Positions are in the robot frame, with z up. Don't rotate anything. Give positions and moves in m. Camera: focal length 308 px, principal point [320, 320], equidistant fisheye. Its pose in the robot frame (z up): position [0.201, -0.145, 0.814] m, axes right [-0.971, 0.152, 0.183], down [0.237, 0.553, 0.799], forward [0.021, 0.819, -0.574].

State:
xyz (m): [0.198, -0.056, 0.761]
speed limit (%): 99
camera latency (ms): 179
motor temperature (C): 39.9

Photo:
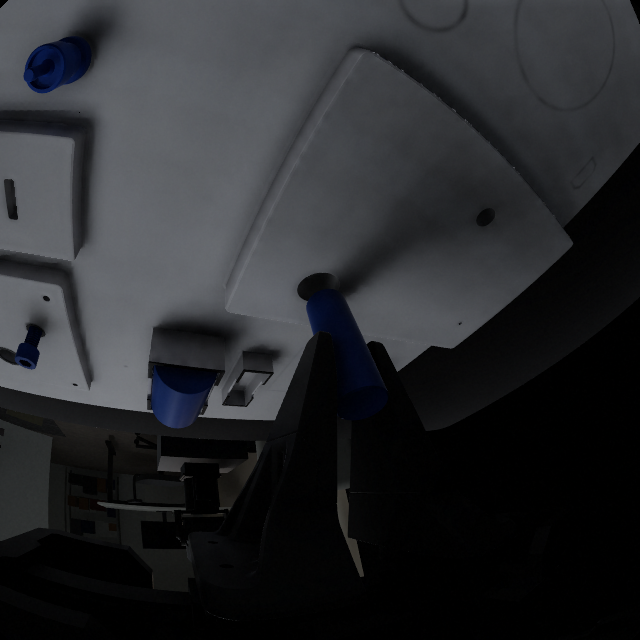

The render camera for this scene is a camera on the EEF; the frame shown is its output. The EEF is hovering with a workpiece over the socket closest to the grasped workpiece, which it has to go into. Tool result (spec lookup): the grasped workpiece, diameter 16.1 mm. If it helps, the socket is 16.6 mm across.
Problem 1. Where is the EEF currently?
[0.198, -0.056, 0.761]
